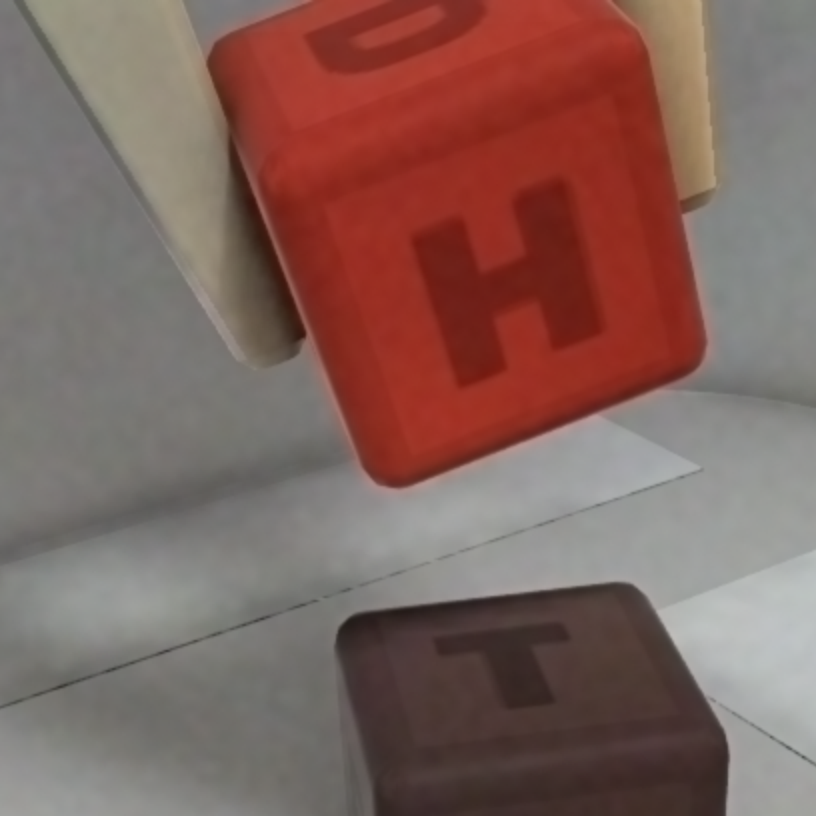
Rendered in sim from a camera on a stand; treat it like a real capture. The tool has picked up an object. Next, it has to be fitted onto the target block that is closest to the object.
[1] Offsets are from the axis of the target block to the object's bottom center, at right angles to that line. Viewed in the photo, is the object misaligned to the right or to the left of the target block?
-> Left

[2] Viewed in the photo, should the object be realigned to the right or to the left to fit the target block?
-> Right

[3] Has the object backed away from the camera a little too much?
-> Yes

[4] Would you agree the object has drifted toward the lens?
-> No

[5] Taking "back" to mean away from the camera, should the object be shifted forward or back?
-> forward

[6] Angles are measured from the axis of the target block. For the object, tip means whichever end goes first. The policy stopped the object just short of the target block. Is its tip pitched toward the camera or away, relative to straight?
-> Its tip is pitched away from the camera.

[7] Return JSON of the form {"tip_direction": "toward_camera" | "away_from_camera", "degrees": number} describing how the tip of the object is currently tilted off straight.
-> {"tip_direction": "away_from_camera", "degrees": 10}

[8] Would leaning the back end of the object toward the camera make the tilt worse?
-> Yes

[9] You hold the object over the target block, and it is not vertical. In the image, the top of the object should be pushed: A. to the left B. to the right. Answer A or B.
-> B

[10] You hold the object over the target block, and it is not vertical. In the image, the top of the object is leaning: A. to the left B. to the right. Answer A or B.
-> A

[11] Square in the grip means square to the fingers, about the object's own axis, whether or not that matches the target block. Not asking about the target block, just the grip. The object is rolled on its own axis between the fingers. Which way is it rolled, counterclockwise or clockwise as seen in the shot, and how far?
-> Counterclockwise, 2°

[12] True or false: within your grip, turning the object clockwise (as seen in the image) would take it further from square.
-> False

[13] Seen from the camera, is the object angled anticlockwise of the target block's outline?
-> Yes

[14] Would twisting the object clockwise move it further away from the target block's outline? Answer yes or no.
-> No

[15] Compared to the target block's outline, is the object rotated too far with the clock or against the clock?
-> against
